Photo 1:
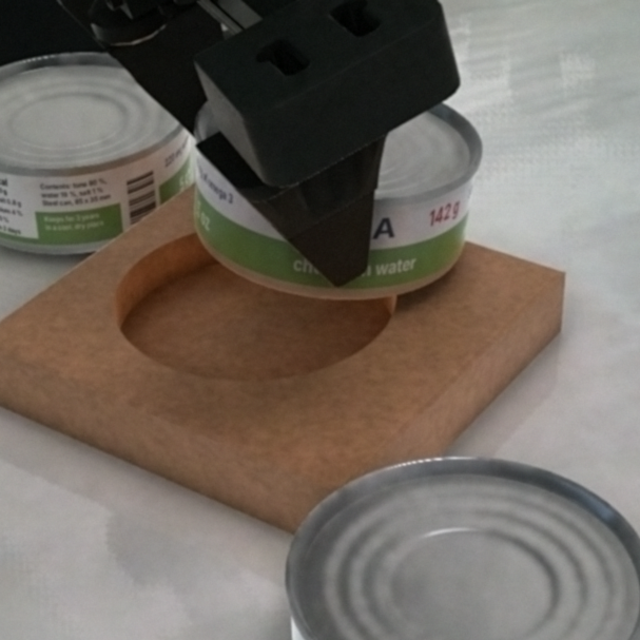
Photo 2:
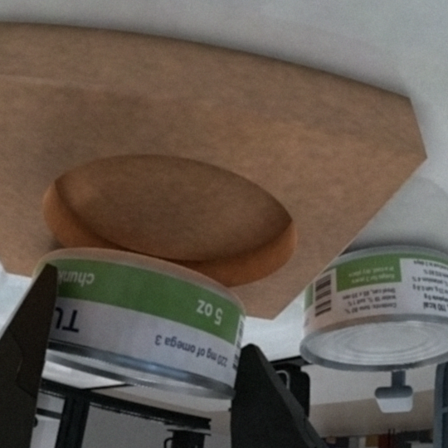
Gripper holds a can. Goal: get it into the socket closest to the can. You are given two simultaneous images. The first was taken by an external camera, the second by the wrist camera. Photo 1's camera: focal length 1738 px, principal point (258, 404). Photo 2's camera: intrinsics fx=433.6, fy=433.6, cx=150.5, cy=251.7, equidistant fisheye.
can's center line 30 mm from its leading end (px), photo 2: (123, 363)
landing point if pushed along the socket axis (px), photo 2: (144, 272)
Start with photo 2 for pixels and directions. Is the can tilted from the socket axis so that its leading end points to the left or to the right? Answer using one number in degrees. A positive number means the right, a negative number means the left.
3
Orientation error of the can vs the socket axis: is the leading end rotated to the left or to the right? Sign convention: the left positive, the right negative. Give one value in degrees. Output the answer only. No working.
-3
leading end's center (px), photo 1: (328, 235)
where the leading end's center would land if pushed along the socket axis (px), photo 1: (328, 254)
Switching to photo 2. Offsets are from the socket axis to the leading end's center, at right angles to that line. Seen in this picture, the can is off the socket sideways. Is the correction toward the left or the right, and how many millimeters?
Toward the right, 6 mm
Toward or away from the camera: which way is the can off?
Away from the camera
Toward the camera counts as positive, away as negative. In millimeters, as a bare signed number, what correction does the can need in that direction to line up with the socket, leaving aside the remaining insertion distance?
31
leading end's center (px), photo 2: (141, 288)
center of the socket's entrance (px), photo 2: (167, 238)
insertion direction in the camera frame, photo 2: [0.16, -0.88, 0.45]
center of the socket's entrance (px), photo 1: (254, 296)
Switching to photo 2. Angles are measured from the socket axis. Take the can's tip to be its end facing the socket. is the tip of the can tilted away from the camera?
no
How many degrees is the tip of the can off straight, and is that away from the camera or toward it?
6°, toward the camera
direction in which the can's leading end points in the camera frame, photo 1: [-0.07, 0.83, 0.56]
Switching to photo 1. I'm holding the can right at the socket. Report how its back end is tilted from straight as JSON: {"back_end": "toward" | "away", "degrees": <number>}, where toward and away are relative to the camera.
{"back_end": "away", "degrees": 3}
